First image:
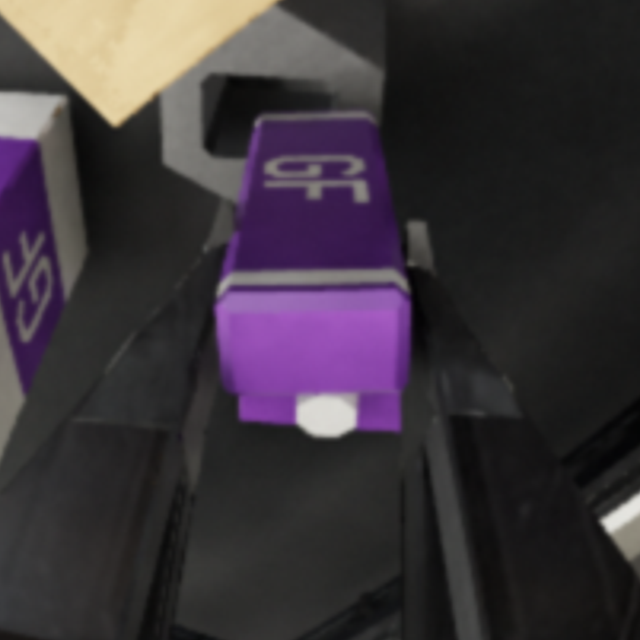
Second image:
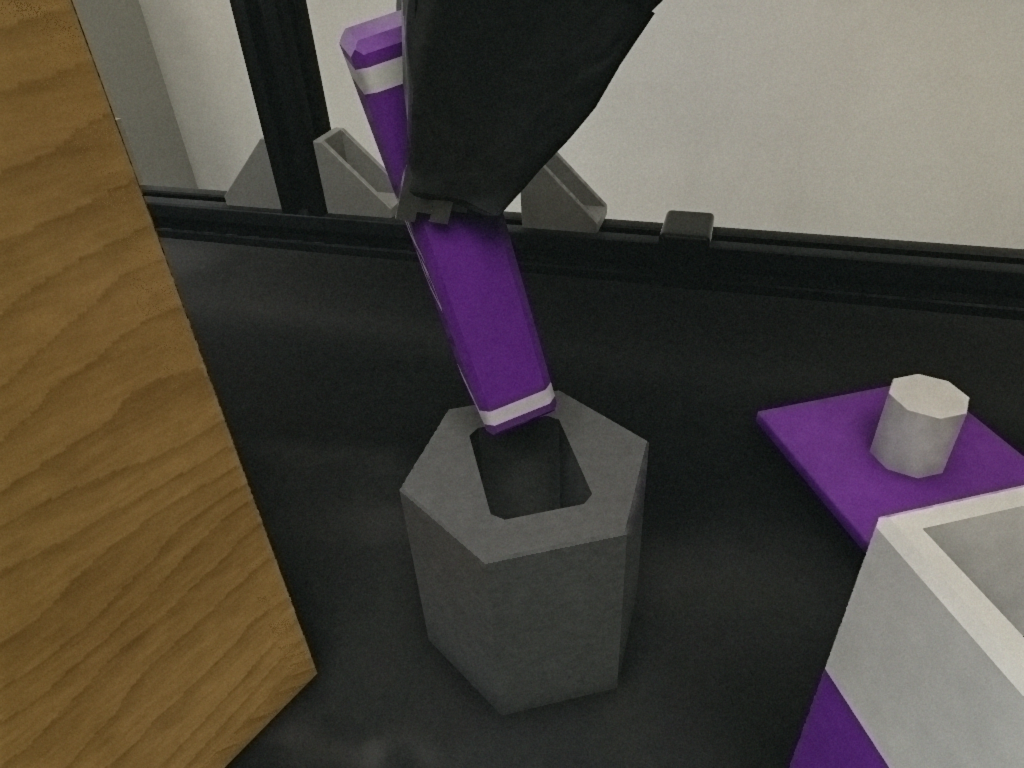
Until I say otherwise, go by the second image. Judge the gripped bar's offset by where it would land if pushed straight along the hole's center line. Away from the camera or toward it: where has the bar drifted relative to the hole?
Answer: Away from it
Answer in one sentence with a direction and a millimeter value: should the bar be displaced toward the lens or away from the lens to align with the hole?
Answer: It should be displaced 9 mm toward the lens.
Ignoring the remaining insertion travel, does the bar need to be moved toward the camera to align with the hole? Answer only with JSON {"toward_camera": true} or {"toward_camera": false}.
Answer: {"toward_camera": true}
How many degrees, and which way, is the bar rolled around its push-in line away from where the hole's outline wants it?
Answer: 5° counterclockwise.
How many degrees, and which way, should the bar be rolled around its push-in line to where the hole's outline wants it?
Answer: 5° clockwise.
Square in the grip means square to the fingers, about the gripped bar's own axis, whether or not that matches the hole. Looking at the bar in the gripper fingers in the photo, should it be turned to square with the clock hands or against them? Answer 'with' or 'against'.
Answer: with
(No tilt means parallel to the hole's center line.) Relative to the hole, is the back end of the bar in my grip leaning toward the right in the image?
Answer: No
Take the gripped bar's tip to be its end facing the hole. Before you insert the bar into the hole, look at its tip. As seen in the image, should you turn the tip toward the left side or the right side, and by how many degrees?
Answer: The left side, 12 degrees
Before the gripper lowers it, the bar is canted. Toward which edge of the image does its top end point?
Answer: Left
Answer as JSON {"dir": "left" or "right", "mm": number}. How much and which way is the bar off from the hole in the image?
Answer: {"dir": "left", "mm": 2}
